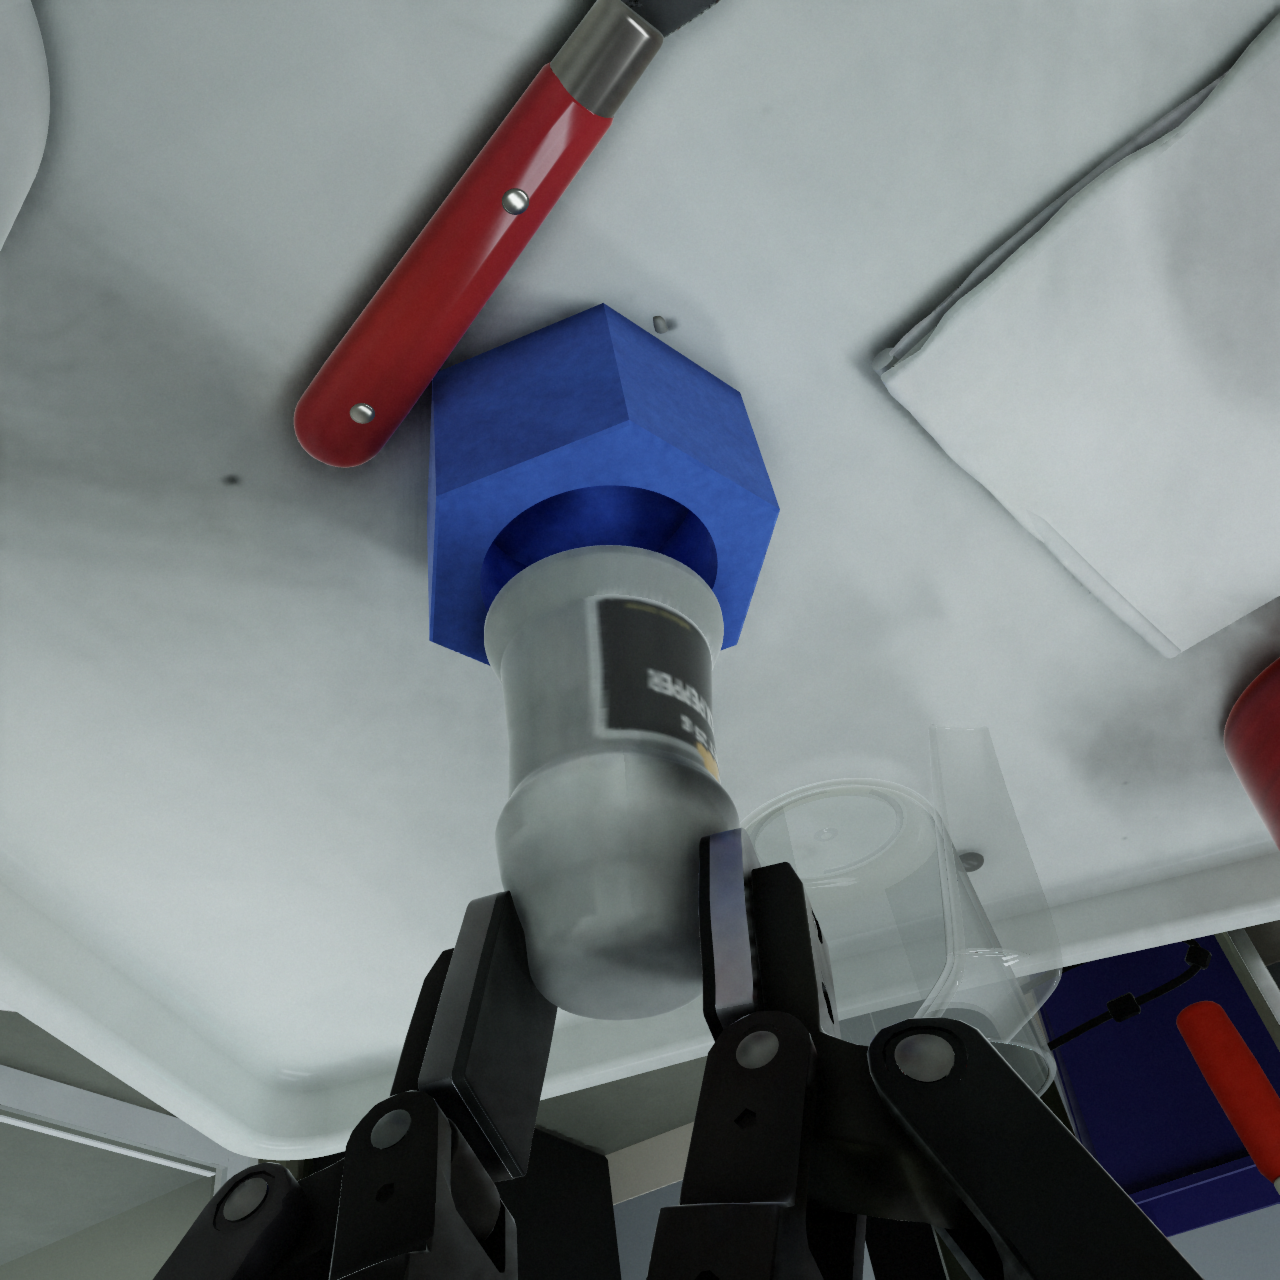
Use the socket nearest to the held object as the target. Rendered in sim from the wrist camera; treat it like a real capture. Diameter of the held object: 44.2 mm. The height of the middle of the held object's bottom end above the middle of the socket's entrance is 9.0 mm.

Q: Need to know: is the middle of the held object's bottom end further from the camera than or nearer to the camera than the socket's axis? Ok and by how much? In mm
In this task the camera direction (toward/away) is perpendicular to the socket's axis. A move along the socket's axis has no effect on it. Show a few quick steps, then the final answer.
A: Leading end at [604, 630], socket at [600, 579]
Gap along the axis ≈ 9.0 mm
Pushed straight in, it lands at [598, 597]
Its miss has a component of 17.5 px further from the camera
Scale that way ≈ 3.77 px/mm
Offset = 17.5 / 3.77 = 4.6 mm
Final answer: 4.6 mm further
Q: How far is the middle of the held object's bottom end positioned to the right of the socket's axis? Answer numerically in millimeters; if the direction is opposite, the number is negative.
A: -0.9
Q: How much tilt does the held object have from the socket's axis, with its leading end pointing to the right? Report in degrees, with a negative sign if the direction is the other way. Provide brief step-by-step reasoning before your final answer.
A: Leading end at [604, 630]
50 mm back along its center line: [619, 861]
If it were straight, that would be at [641, 859]
The difference has a component of 21.7 px to the left
At about 6.39 px/mm, that's 21.7 / 6.39 = 3.4 mm
Its tail end leans asin(3.4 / 50) = 4° that way, so its leading end points to the right
Final answer: 4
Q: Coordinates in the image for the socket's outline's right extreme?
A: [717, 560]
